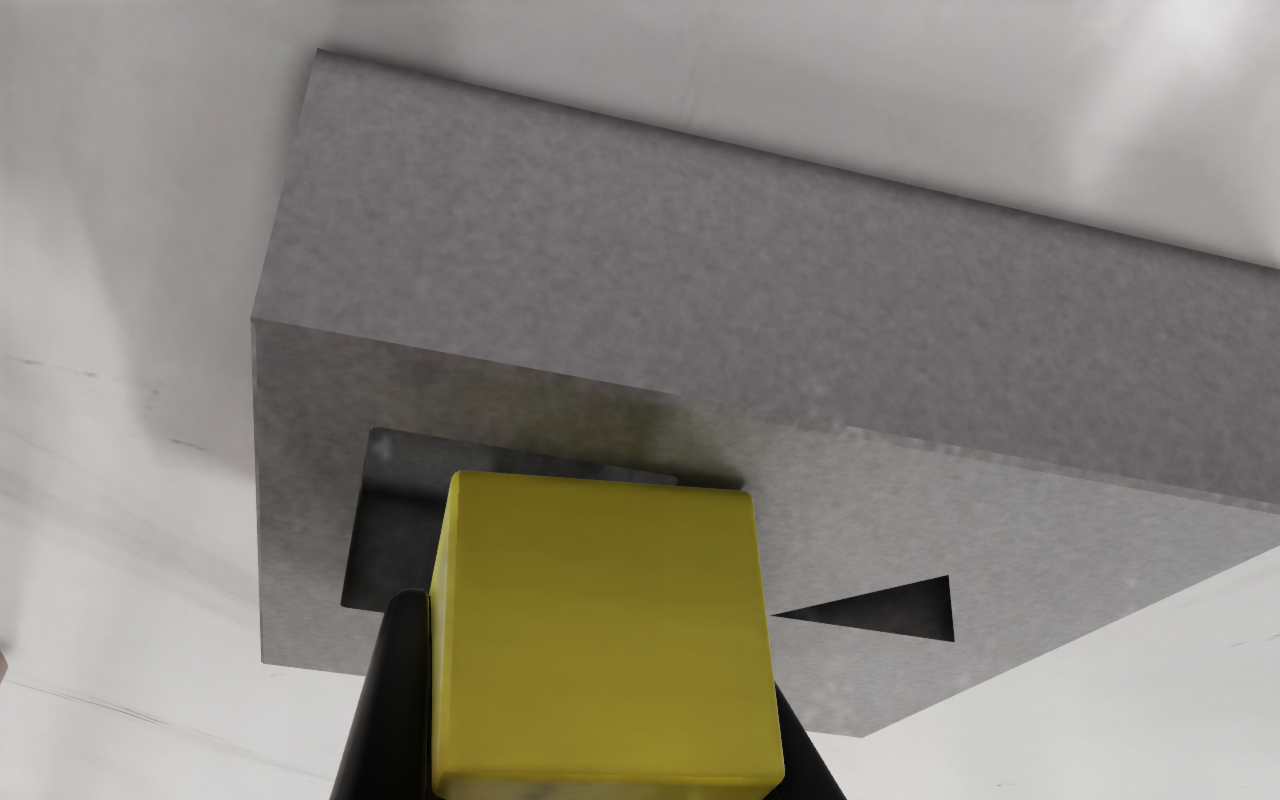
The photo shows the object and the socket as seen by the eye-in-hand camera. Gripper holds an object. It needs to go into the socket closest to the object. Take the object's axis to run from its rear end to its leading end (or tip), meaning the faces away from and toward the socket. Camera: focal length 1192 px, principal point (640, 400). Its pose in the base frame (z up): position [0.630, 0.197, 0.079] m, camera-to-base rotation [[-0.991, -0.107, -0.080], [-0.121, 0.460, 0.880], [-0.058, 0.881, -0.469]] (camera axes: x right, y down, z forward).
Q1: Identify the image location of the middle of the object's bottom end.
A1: (557, 603)
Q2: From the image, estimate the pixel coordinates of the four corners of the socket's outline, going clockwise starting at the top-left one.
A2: (370, 425), (681, 477), (559, 636), (339, 606)
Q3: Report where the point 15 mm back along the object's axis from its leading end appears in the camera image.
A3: (558, 730)
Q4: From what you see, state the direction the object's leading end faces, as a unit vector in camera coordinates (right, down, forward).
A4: [-0.05, -0.82, 0.56]
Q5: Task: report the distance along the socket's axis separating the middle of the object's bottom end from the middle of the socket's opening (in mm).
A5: 5.4
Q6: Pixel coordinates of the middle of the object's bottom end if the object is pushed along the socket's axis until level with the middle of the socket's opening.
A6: (561, 558)
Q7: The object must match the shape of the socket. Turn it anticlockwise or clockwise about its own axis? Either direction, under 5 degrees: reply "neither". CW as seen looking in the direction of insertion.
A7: neither
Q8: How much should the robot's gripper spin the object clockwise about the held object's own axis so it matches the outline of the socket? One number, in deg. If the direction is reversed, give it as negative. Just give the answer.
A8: +2
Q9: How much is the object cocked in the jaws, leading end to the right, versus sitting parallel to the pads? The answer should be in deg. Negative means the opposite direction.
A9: 0
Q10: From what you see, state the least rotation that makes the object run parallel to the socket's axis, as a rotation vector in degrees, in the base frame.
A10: [-7, 5, 0]
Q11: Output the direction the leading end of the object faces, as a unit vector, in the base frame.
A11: [0.09, 0.12, -0.99]
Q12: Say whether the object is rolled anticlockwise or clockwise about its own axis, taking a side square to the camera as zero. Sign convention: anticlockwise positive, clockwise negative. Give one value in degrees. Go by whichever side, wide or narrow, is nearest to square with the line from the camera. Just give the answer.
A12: -10
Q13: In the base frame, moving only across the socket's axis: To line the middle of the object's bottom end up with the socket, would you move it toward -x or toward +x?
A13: +x
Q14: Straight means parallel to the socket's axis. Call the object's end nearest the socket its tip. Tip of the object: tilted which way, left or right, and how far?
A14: 5° to the left
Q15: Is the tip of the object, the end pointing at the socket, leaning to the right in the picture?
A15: No
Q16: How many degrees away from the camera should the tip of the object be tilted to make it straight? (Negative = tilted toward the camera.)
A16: -7°
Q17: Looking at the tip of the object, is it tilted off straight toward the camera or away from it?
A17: Away
